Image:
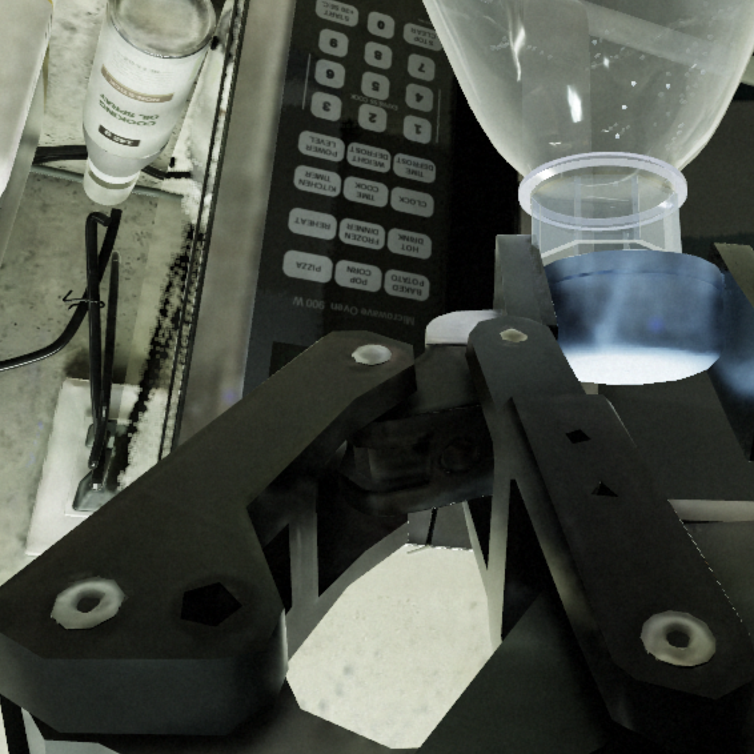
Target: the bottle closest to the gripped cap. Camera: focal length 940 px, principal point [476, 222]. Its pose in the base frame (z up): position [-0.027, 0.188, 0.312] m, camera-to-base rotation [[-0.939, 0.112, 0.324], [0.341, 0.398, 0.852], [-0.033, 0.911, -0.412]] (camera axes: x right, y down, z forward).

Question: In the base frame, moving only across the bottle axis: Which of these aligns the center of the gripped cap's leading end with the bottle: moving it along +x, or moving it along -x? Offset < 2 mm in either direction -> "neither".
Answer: +x
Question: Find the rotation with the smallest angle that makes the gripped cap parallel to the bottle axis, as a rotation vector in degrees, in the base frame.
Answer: [3, -1, 0]
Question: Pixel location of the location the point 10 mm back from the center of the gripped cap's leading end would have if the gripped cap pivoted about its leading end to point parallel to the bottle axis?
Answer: [626, 333]
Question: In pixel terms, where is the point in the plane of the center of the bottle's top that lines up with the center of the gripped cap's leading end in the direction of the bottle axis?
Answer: [624, 269]
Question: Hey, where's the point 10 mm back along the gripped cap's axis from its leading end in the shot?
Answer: [626, 334]
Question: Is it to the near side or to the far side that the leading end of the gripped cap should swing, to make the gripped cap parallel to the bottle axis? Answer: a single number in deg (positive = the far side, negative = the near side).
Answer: 3
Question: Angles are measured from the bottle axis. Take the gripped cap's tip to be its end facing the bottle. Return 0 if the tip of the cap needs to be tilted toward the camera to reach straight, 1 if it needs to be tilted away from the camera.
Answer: 1
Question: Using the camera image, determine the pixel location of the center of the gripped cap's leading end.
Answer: [624, 277]
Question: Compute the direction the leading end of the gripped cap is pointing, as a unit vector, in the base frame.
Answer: [-0.01, -0.06, -1.00]
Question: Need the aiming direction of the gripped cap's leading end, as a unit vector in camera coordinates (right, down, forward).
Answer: [0.02, -0.93, 0.36]
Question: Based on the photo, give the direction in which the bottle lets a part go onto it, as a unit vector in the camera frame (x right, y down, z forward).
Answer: [0.03, -0.91, 0.41]
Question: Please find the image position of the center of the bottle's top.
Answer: [605, 269]
